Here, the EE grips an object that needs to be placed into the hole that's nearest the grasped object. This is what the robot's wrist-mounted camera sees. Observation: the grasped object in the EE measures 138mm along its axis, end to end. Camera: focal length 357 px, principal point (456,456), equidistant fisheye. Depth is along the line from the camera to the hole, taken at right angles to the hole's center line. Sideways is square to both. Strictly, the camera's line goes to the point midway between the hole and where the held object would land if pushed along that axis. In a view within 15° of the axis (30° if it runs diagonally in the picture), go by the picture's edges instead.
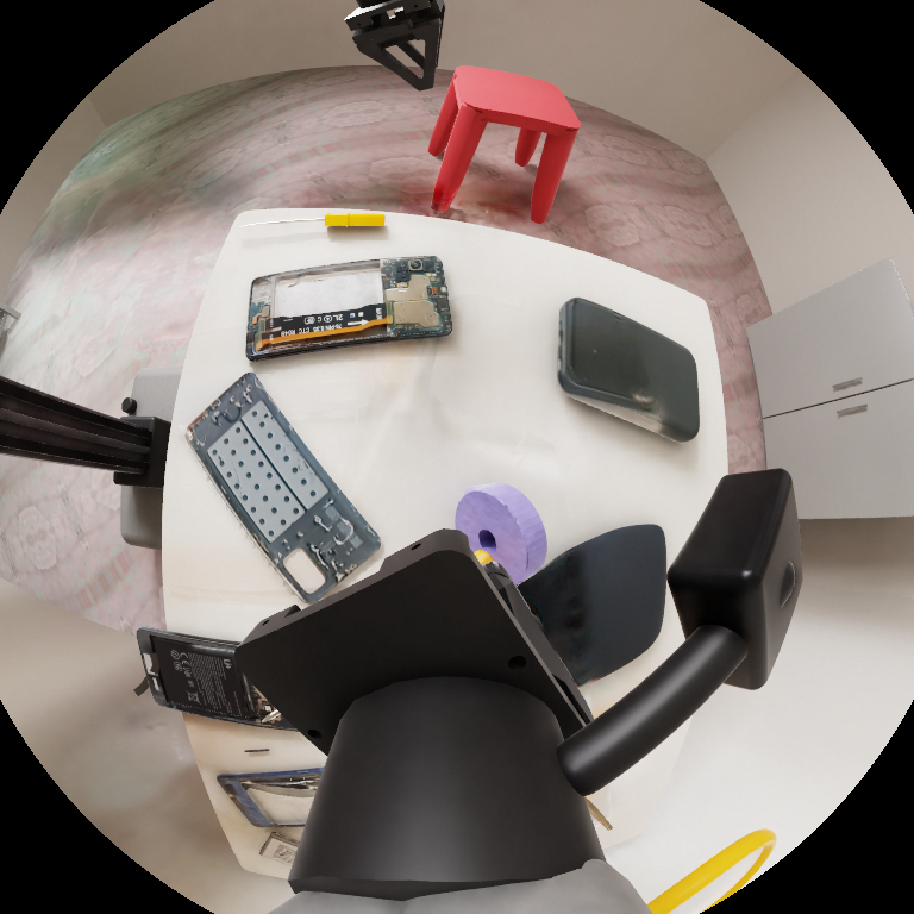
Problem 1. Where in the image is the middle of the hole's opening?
(487,541)
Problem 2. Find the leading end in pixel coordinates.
(487,557)
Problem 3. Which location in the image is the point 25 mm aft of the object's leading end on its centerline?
(451,587)
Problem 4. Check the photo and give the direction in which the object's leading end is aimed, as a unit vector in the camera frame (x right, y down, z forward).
[0.73, -0.47, 0.50]
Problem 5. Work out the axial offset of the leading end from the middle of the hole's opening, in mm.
3.0
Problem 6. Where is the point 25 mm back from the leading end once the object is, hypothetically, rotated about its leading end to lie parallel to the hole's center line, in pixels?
(449,576)
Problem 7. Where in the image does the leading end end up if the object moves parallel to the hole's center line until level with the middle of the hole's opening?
(492,555)
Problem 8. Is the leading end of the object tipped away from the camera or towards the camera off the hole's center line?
Towards
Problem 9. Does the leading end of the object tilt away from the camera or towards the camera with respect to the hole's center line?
Towards
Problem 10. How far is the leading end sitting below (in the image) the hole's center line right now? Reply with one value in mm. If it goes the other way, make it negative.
+7.5
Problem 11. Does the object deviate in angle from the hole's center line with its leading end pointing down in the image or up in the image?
Up
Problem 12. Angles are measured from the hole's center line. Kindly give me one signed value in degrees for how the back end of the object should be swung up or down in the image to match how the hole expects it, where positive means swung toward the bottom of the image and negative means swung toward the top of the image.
-13°
